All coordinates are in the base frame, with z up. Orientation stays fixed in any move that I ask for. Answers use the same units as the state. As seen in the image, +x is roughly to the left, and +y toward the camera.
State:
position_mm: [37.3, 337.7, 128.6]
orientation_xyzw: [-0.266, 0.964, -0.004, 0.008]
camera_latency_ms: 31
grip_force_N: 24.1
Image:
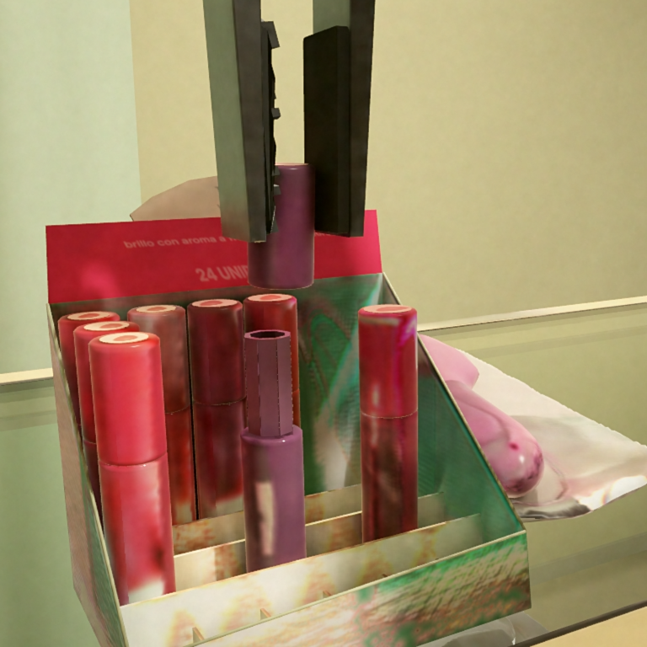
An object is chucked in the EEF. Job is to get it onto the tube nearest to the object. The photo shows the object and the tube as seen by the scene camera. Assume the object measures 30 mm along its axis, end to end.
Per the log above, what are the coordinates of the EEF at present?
[37.3, 337.7, 128.6]
